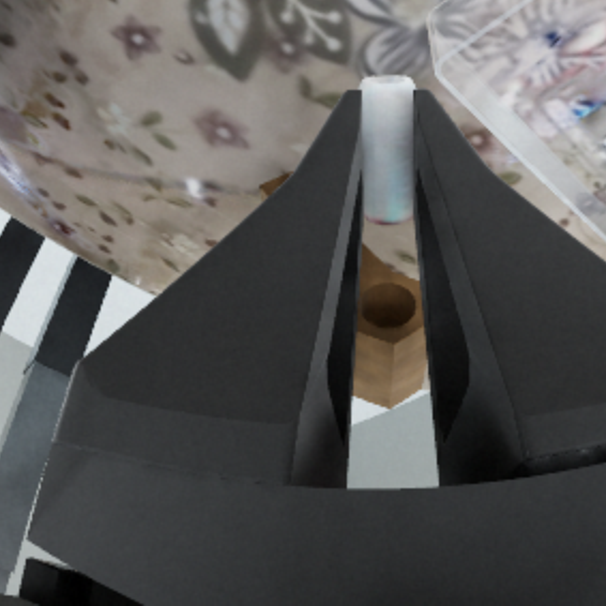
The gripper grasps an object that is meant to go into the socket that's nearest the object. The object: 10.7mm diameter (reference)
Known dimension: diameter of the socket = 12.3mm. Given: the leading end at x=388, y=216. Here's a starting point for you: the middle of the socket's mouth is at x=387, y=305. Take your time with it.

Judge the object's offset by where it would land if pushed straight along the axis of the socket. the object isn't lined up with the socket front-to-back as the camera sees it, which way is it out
back, away from the camera
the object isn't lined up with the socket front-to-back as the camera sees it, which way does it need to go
forward, toward the camera
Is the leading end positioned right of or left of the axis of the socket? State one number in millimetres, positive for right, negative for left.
0
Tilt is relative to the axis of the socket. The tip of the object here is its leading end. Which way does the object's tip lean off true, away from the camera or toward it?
Toward
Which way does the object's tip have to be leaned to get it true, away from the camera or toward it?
Away
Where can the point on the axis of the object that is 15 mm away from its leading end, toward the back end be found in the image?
x=387, y=146
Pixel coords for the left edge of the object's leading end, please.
x=360, y=215
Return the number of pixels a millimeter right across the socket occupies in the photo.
4.6
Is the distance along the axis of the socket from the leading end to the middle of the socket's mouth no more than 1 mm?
no
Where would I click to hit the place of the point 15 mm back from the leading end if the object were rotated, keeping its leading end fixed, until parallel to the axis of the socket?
x=389, y=164
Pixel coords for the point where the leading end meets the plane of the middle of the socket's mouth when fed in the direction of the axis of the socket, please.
x=386, y=280
